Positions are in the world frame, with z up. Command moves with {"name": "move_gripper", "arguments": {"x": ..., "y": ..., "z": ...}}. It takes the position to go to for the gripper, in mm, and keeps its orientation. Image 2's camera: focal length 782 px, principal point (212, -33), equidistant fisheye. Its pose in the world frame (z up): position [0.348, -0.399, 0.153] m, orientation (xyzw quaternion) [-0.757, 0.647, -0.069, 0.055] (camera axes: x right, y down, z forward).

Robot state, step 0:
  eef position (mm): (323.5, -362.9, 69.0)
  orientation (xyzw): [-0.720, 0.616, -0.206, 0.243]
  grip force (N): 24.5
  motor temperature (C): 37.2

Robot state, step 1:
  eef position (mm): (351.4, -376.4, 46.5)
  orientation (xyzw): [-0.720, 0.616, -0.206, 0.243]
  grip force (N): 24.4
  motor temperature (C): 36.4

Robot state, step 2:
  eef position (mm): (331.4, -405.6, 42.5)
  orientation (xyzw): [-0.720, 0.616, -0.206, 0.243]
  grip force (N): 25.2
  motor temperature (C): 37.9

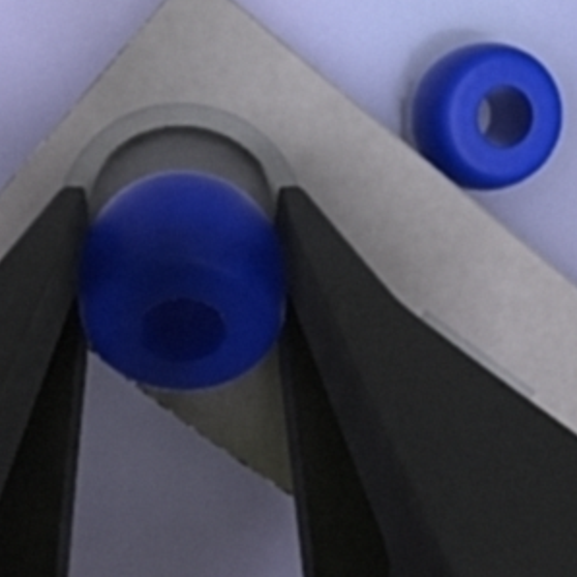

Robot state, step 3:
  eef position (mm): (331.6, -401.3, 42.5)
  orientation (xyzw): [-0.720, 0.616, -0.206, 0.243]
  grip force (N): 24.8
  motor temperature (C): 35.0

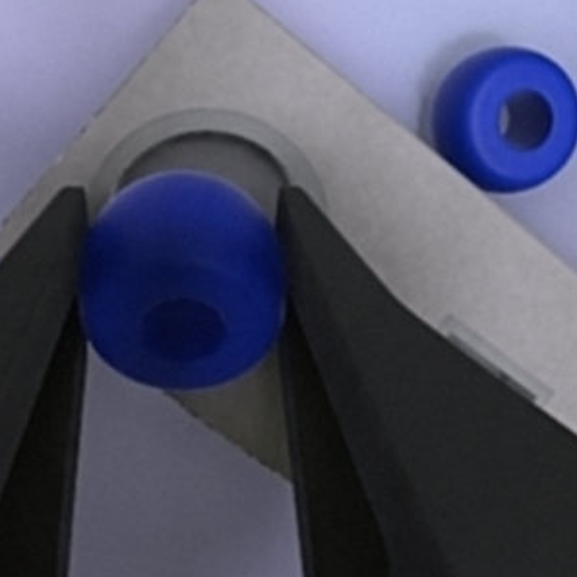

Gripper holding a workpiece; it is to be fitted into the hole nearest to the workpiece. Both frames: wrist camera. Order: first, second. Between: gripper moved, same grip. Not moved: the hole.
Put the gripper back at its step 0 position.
{"name": "move_gripper", "arguments": {"x": 323.5, "y": -362.9, "z": 69.0}}
